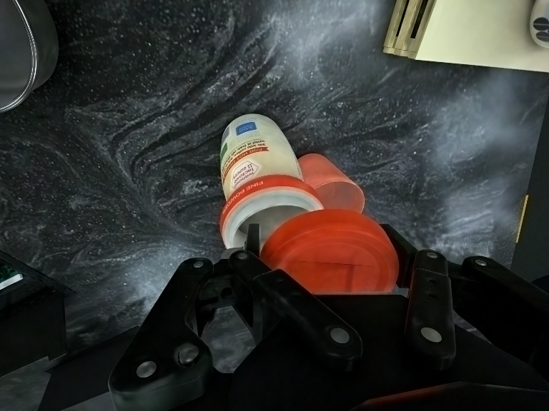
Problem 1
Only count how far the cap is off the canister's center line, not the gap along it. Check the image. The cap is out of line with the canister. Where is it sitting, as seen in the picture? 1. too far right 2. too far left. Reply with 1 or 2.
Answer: 1
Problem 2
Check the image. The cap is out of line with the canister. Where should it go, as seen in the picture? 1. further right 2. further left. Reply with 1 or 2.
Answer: 2
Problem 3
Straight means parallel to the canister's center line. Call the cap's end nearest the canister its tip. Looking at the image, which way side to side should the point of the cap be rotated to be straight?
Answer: Left
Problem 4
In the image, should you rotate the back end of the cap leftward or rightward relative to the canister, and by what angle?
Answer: Rightward, 7°
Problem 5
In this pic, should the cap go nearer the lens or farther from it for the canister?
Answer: Farther
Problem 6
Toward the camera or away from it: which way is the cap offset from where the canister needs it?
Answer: Toward
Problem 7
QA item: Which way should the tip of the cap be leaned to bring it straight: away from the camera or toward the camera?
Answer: The tip should be leaned 7° toward the camera.
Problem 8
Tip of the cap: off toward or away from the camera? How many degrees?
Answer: Away, 7°
